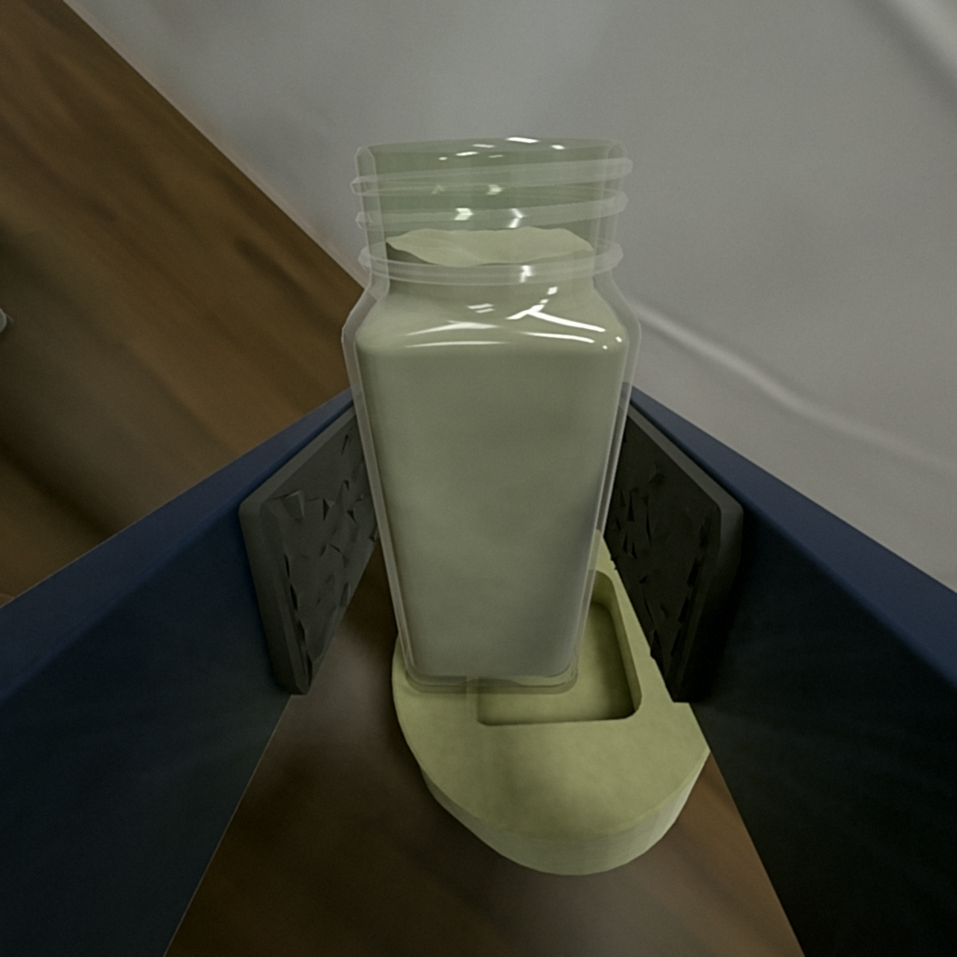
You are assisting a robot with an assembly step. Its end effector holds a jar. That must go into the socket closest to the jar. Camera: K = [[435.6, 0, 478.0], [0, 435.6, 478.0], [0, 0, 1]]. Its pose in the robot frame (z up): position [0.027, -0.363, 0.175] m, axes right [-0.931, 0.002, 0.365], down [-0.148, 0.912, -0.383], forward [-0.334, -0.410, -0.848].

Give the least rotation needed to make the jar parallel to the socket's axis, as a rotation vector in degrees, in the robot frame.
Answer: [-3, 8, 6]
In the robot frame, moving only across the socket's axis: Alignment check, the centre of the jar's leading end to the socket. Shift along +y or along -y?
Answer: +y
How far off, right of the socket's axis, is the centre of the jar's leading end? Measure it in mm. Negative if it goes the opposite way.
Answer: -13
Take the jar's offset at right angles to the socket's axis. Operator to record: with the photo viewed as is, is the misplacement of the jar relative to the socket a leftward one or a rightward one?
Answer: Leftward
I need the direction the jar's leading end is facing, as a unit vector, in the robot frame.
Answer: [-0.33, 0.51, -0.79]
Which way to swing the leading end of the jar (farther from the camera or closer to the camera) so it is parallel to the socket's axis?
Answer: Farther
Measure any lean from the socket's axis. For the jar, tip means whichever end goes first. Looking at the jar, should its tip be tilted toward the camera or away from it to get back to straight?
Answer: away
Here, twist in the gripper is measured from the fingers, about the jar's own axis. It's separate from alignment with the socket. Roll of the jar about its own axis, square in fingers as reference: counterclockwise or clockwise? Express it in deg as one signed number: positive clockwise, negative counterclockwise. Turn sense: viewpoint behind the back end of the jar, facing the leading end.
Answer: -0.8
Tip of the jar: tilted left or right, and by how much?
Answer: Left by 9.4°
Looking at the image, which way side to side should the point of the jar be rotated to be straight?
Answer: Right
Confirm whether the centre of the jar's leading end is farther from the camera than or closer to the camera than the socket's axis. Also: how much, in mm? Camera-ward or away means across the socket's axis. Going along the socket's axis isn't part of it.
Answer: Farther, 5 mm
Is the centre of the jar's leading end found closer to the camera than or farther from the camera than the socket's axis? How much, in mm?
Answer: Farther, 5 mm
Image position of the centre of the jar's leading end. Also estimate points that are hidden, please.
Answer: (490, 618)
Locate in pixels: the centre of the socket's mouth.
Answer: (545, 638)
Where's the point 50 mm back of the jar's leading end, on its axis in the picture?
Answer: (490, 458)
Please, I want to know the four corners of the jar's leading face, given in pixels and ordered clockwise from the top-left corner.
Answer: (422, 561), (558, 561), (582, 695), (400, 693)
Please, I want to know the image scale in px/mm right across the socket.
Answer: 3.7
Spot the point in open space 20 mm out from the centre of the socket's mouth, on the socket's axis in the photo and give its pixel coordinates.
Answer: (539, 595)
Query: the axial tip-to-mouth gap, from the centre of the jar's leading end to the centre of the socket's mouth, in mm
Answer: 7 mm
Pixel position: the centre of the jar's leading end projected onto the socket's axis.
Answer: (543, 623)
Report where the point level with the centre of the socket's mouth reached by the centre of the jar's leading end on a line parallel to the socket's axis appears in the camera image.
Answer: (494, 632)
